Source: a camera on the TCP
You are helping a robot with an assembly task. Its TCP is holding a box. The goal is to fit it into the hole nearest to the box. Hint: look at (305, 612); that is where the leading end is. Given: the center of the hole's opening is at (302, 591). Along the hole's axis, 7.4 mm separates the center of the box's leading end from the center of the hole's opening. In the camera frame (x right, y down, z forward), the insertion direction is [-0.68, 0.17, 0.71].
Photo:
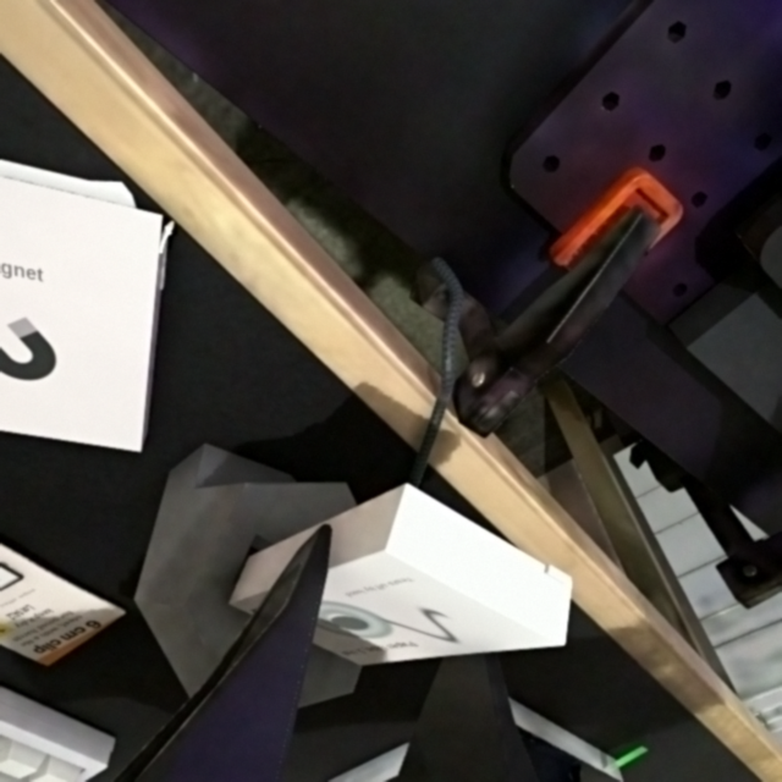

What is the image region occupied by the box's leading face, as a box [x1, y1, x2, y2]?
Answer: [227, 556, 374, 666]
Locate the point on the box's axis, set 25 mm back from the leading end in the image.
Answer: (344, 601)
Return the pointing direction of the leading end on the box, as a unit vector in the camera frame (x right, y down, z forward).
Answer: [-0.55, 0.38, 0.75]
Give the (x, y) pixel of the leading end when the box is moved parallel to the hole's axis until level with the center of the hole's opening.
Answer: (292, 610)
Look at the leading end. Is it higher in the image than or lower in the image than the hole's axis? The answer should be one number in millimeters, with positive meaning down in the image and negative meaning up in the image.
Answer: 6.3
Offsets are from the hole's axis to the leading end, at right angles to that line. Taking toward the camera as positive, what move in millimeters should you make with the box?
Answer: -2.8 mm
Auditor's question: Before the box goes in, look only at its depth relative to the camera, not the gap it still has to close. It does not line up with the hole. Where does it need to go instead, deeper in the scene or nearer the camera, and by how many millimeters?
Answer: Deeper in the scene, 2.8 mm
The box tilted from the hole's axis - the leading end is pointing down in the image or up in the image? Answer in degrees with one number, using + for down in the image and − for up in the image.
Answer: 10
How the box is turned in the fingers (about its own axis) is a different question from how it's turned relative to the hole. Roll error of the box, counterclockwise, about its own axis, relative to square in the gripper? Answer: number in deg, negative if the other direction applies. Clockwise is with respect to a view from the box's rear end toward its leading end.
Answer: 2
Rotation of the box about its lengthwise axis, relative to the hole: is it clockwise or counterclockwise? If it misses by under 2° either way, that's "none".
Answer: none
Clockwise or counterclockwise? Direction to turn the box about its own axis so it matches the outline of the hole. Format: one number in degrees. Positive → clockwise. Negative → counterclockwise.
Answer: -1
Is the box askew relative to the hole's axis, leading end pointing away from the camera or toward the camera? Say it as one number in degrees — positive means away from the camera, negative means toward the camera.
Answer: 10
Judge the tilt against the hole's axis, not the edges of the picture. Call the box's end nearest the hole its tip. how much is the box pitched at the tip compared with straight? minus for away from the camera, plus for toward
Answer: -10°
